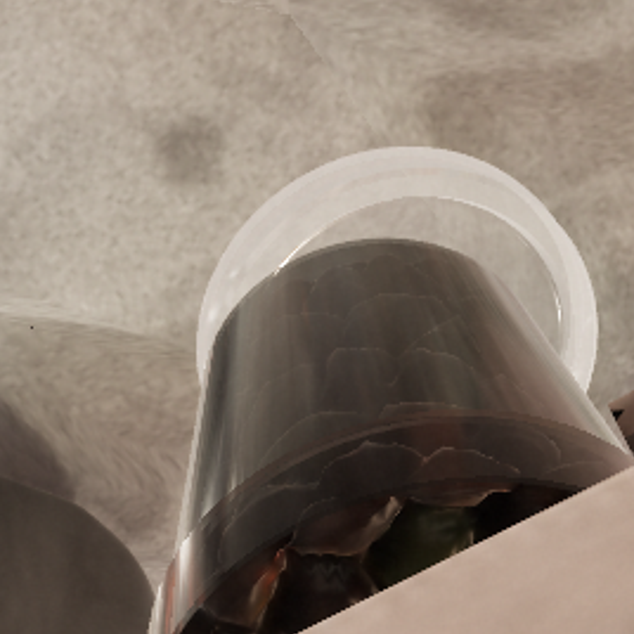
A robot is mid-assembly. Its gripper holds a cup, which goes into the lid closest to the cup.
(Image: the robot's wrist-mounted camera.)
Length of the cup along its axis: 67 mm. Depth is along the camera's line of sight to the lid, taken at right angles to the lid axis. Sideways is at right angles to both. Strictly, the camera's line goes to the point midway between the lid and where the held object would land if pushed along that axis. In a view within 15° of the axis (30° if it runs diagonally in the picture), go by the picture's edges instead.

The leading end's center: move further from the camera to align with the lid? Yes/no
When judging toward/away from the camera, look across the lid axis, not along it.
yes
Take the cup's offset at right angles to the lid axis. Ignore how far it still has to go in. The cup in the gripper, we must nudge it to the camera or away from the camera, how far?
Away from the camera, 14 mm.
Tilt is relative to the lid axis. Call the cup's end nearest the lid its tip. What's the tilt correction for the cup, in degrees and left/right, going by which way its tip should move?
9° left
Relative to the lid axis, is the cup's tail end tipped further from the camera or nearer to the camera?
further
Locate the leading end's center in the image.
[372, 384]
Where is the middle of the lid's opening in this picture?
[410, 364]
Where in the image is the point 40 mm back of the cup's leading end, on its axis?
[412, 558]
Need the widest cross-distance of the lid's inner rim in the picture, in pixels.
350 px
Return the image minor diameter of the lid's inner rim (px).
305 px
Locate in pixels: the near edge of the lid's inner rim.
[326, 224]
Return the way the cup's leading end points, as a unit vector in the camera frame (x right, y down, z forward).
[-0.13, -0.53, 0.84]
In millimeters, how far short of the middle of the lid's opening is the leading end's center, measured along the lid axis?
24 mm
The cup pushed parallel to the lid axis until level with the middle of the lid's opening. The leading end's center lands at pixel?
[338, 323]
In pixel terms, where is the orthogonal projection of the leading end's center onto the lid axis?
[451, 428]
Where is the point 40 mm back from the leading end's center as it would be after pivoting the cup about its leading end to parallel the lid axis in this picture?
[450, 520]
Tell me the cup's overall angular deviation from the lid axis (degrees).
10 degrees
